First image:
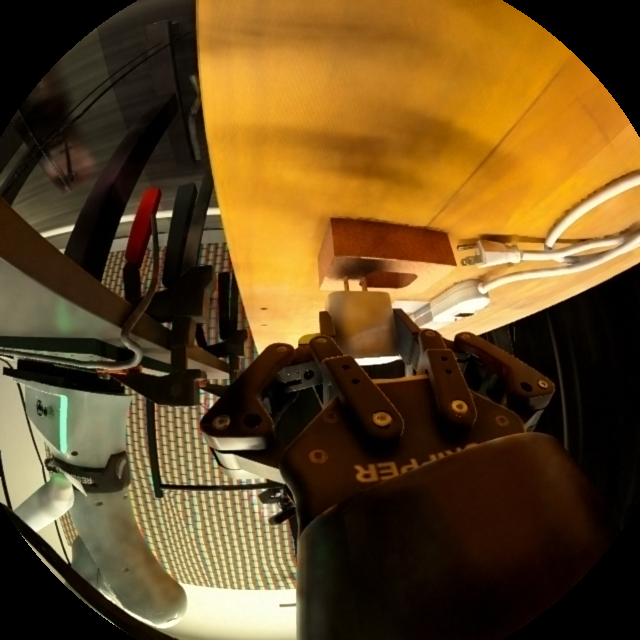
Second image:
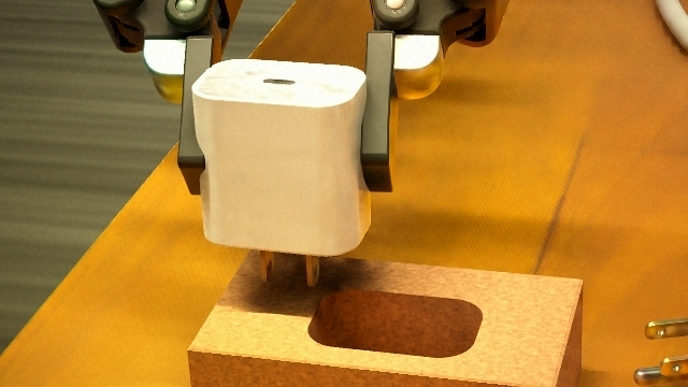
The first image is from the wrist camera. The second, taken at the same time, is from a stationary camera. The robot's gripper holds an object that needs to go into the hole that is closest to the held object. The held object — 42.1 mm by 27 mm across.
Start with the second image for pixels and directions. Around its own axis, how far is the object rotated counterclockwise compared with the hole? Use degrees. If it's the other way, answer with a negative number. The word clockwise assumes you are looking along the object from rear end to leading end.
-1
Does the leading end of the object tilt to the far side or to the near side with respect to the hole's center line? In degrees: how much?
2° to the near side
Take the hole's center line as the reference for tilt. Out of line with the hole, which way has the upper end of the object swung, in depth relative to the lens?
Away from the lens
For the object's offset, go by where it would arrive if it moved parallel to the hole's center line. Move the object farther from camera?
No
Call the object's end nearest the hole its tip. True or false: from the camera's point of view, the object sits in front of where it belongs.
False
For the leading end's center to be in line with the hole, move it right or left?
right
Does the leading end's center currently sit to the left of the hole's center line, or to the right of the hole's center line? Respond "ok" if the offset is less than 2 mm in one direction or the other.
left
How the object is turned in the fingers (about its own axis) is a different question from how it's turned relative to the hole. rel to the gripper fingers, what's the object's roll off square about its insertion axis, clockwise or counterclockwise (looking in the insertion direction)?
clockwise
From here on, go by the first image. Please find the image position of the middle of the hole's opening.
x=388, y=280
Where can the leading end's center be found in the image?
x=354, y=277
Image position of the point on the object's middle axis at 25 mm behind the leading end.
x=358, y=311
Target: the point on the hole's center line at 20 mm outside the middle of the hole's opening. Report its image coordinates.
x=392, y=305
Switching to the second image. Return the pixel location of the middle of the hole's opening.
x=395, y=322
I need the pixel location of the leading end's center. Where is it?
x=290, y=281
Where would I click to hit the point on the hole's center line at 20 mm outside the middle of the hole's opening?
x=392, y=255
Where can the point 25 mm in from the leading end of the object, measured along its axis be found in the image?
x=285, y=197
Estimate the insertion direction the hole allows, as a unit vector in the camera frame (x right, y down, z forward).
[0.05, 0.89, 0.46]
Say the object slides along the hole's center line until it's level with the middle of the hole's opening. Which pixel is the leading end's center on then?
x=291, y=292
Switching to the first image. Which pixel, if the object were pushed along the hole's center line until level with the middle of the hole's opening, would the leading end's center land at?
x=353, y=273
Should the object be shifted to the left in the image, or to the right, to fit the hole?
It should be shifted to the right.
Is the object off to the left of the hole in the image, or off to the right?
It's off to the left.
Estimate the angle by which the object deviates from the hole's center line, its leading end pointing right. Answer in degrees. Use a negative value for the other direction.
-1
